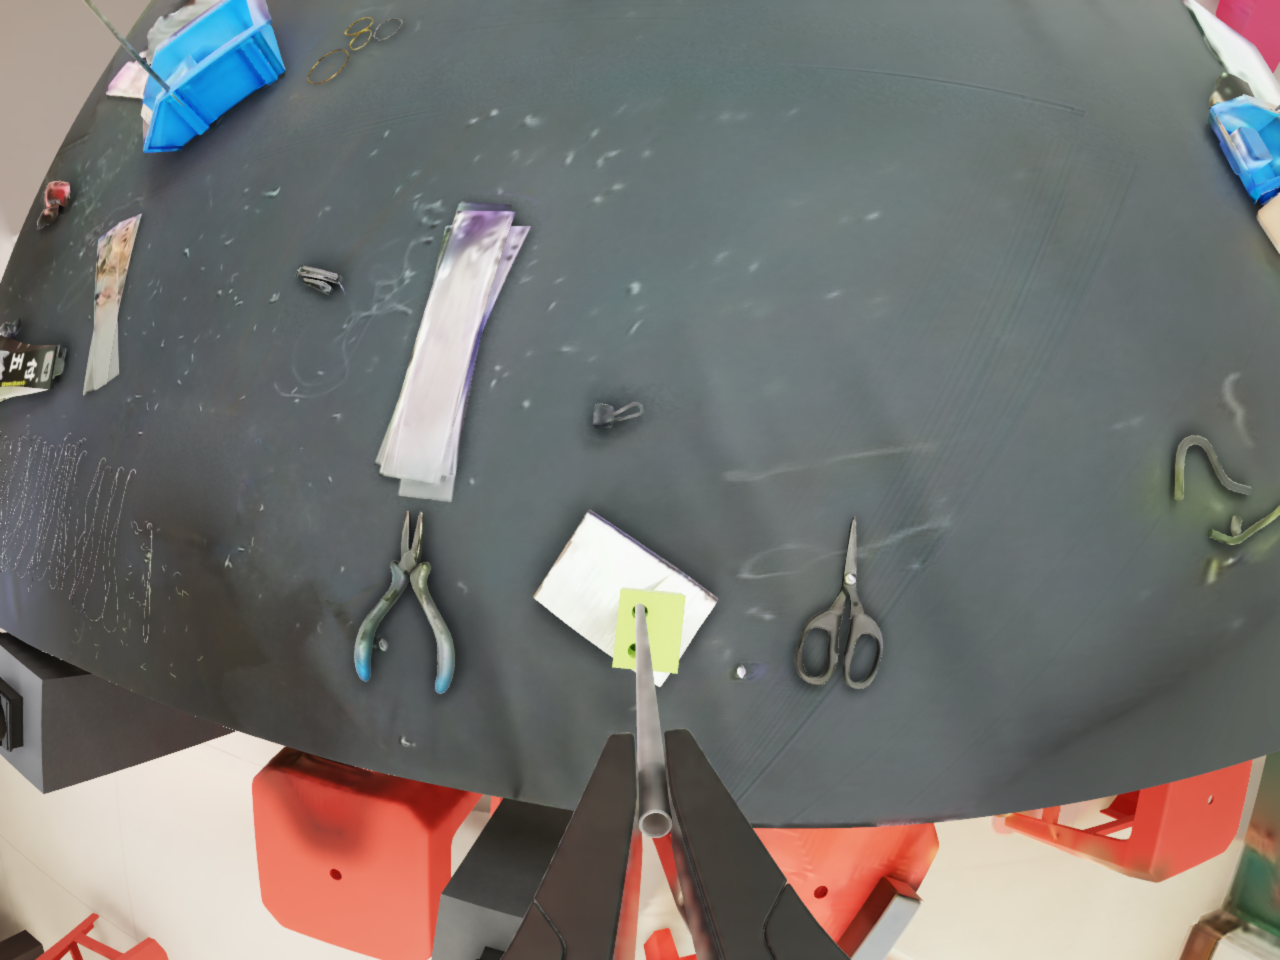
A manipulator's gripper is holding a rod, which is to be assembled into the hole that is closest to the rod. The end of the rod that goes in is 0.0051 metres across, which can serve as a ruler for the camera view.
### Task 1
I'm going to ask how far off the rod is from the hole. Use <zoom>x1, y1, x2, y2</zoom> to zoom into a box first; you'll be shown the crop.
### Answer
<zoom>600, 550, 700, 650</zoom>
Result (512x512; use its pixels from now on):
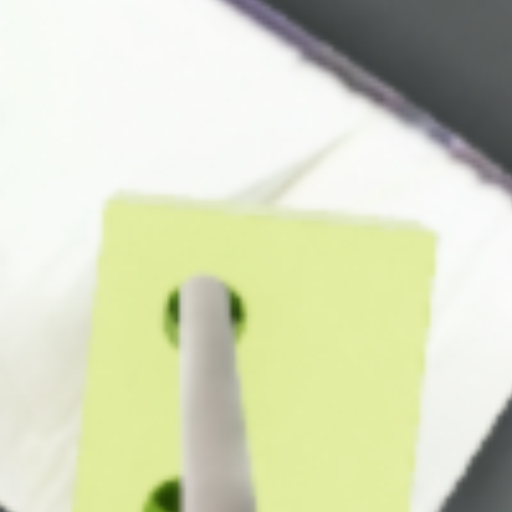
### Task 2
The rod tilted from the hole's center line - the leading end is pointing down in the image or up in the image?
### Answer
Up
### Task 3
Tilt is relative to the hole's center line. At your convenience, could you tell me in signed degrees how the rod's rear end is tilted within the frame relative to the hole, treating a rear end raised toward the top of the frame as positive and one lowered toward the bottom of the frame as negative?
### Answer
-5°
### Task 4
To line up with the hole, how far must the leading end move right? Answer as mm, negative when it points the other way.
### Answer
0
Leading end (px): (203, 297)
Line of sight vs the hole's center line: 4 deg
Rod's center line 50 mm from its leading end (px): (209, 379)
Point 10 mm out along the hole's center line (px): (203, 325)
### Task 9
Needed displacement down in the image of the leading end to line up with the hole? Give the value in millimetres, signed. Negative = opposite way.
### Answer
4
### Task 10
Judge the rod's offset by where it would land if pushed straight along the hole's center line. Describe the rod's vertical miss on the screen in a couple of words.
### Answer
Too far up
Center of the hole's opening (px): (203, 318)
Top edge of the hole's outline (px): (203, 276)
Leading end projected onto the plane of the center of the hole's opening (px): (205, 283)
